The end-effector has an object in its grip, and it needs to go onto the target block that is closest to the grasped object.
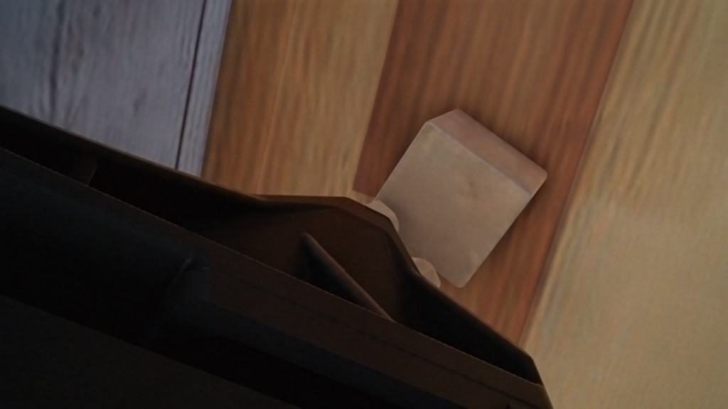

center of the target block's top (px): (443, 206)
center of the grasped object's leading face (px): (377, 270)
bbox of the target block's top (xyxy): [361, 118, 533, 291]
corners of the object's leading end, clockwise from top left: (310, 258), (381, 194), (450, 283), (373, 343)
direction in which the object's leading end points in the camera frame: [0.45, -0.16, 0.88]
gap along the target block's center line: 11.8 mm
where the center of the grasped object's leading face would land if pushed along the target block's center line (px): (393, 256)
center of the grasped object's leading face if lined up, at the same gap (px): (430, 218)
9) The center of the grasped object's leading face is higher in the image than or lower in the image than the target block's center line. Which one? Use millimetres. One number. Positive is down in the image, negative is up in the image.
13.8
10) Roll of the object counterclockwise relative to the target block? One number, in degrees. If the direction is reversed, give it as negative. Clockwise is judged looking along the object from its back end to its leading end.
-14
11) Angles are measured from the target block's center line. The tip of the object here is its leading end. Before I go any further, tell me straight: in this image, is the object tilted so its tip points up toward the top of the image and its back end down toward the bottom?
No
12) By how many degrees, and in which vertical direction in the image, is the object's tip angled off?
2° down
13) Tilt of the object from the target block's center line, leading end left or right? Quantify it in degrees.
6° right
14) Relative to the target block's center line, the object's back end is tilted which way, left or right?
left
